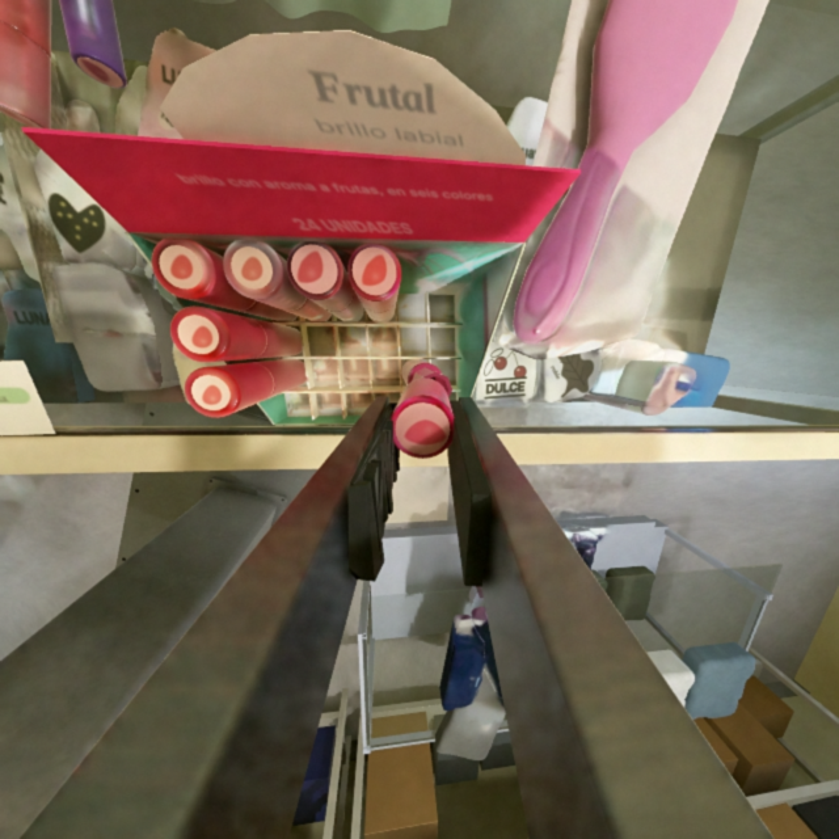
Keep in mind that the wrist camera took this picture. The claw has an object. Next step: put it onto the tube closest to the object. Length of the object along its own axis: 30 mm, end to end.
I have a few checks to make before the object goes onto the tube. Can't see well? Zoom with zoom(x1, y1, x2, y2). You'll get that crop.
zoom(370, 310, 510, 450)
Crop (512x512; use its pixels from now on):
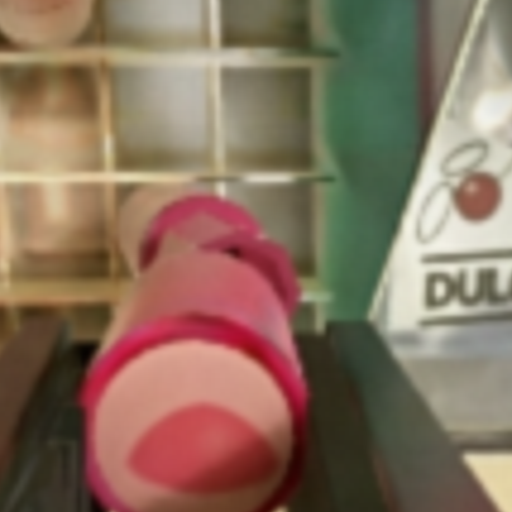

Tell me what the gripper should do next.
Swing the object's back end 8.3° to the right and 2.9° toward the top of the picture, pivoting on its leading end. Shift the object 5 mm to the right and 4 mm toward the top of the picture. Then guide it straight on.
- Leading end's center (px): (200, 337)
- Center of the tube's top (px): (239, 293)
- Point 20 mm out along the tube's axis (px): (280, 327)
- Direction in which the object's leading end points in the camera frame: [0.03, -0.29, 0.96]

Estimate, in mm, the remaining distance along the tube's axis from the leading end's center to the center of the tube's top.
Hard to tell when looking along the axis: about 0 to 11 mm. A look from the side would help.
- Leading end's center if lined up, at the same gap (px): (247, 299)
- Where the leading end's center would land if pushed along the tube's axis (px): (194, 329)
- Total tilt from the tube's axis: 8.8°
